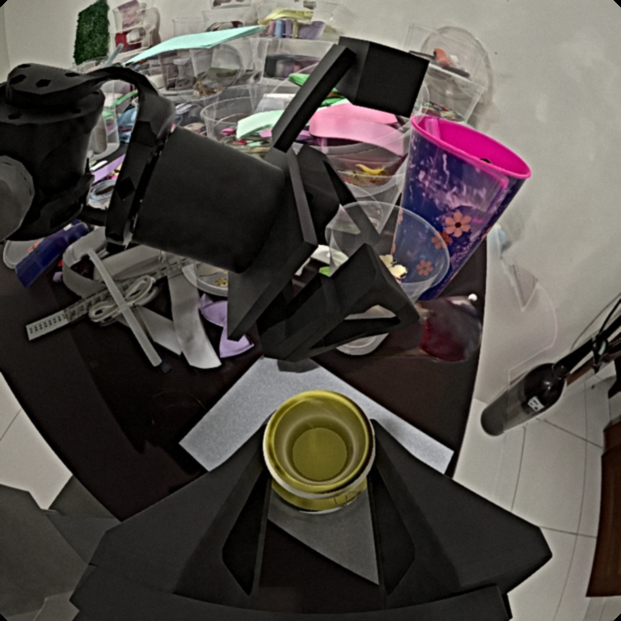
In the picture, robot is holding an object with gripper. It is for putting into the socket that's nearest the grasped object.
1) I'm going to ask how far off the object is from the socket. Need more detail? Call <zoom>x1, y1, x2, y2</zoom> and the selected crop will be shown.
<zoom>190, 290, 420, 520</zoom>
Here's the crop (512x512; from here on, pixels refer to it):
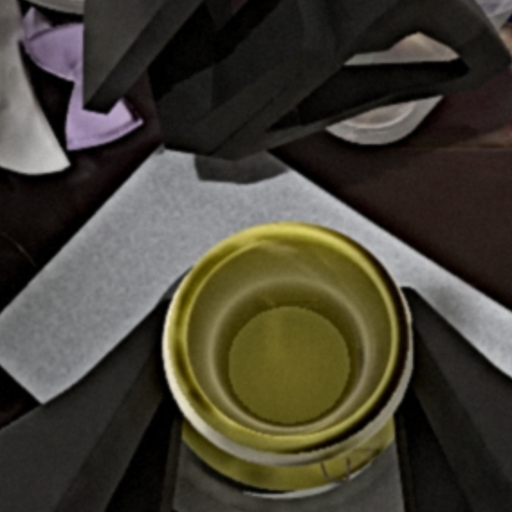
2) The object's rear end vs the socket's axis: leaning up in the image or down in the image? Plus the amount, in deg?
down, 6°
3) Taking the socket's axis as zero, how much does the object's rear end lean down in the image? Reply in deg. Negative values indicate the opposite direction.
6
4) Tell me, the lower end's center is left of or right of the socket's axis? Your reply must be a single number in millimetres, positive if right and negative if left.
0
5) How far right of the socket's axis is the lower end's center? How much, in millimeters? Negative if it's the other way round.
0
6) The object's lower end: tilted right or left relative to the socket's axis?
right
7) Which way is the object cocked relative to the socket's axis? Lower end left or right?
right
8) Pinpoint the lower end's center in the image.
(288, 366)
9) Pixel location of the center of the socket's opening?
(283, 373)
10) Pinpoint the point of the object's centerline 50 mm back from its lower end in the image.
(285, 345)
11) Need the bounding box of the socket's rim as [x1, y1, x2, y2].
[154, 256, 407, 498]
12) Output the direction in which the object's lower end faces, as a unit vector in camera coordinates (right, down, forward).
[0.04, 0.52, 0.85]
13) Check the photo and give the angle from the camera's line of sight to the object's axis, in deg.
4°
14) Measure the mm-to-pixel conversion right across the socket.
4.4
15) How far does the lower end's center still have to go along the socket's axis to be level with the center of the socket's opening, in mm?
Can't tell exactly from nearly end-on: about 3 to 20 mm. A look from the side would help.
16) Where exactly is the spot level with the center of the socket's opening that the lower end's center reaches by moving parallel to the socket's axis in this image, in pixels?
(285, 369)
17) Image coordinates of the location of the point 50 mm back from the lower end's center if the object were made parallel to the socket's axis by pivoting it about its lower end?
(334, 313)
